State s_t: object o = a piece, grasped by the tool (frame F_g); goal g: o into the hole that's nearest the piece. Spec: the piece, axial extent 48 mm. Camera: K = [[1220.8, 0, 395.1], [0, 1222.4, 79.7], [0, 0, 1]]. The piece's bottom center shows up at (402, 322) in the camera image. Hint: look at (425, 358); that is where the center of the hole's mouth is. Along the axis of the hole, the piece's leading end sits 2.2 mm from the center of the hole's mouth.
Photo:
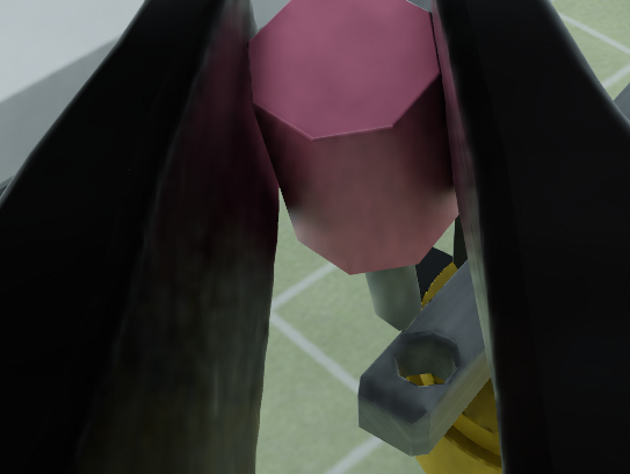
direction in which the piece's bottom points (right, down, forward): [0.10, 0.60, 0.80]
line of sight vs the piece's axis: 26 degrees
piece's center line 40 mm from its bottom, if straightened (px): (408, 14)
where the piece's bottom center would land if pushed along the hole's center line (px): (401, 336)
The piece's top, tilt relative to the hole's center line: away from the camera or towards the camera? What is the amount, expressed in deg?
towards, 18 degrees
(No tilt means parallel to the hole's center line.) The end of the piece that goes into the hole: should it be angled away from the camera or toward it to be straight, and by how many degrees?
Toward the camera, 18°
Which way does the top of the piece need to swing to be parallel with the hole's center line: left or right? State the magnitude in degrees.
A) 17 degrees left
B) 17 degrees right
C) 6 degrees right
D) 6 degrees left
C
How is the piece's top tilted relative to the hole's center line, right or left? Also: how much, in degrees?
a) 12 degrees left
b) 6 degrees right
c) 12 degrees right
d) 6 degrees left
d
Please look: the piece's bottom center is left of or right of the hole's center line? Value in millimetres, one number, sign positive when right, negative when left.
-3
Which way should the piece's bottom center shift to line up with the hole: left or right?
right
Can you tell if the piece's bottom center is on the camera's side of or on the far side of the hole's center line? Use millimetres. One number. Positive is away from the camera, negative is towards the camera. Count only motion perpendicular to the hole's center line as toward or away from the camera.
3
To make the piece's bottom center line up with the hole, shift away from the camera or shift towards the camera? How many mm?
towards, 3 mm
